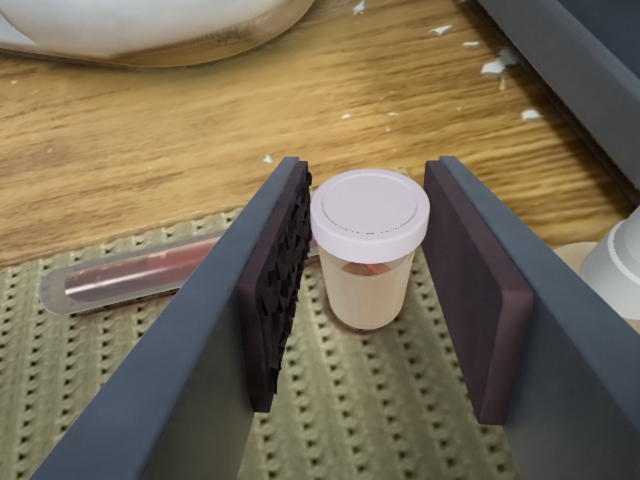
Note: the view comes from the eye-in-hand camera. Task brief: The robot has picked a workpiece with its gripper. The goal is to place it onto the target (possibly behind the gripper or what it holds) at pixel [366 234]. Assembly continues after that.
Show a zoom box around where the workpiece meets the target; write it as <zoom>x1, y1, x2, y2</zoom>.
<zoom>270, 150, 440, 320</zoom>
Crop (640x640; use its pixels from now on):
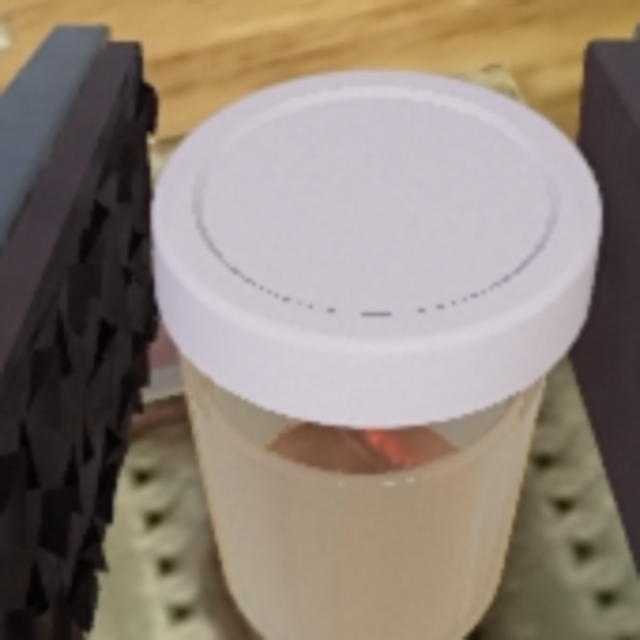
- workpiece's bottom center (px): (370, 273)
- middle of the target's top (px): (363, 319)
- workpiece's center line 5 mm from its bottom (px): (372, 201)
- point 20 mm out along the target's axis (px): (369, 84)
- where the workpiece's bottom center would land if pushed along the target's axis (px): (369, 317)
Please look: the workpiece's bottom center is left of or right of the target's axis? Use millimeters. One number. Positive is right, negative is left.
0.3
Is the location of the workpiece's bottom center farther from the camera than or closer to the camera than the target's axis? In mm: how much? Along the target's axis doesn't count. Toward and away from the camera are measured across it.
farther, 0.2 mm
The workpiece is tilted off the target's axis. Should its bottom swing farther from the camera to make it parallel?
yes
